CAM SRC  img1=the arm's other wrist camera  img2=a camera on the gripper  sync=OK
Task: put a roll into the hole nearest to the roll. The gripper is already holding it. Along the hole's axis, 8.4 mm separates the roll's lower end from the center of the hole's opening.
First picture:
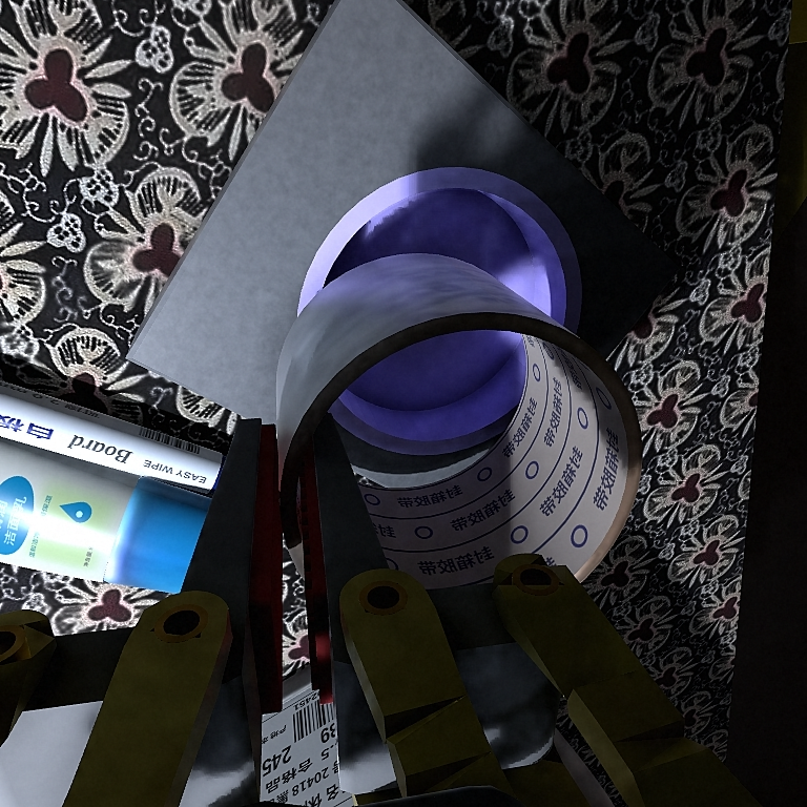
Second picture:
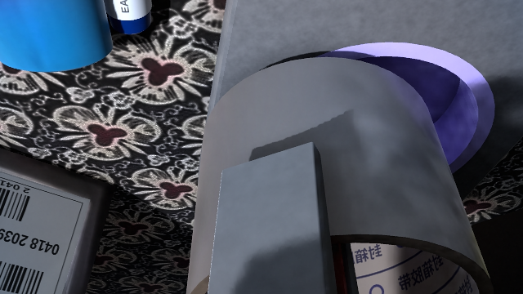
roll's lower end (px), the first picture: (410, 385)

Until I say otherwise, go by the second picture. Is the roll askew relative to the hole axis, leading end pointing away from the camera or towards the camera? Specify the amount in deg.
3.8 deg away

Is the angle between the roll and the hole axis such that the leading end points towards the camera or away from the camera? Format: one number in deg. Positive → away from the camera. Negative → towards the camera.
3.8
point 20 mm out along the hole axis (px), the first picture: (469, 348)

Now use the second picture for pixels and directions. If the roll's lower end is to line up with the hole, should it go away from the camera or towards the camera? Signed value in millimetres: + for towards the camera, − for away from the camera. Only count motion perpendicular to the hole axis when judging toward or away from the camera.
-9.9

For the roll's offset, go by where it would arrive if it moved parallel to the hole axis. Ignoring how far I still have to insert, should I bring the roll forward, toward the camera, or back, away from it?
I should bring it back.
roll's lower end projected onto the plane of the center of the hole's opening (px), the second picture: (314, 129)
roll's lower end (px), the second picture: (316, 147)
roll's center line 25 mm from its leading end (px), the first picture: (429, 421)
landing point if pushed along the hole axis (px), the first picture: (403, 374)
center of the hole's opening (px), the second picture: (364, 139)
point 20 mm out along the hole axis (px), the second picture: (373, 183)
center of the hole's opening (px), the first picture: (446, 325)

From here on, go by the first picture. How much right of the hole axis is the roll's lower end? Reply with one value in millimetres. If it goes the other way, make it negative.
-13.6

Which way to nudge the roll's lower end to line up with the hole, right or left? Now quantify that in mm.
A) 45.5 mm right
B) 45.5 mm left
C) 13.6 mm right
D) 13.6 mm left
C
